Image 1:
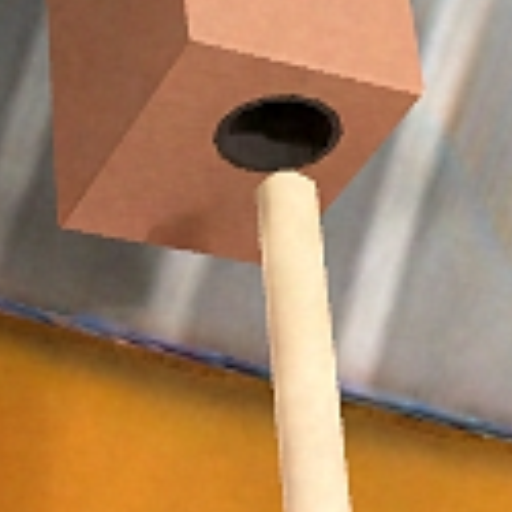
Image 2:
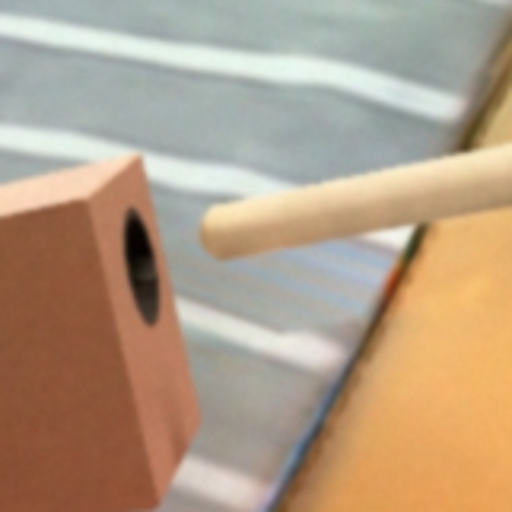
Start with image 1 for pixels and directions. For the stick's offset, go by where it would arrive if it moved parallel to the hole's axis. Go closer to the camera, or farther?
Farther.
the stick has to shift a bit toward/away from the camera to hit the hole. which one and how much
away, 2 mm
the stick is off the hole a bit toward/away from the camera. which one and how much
toward, 2 mm
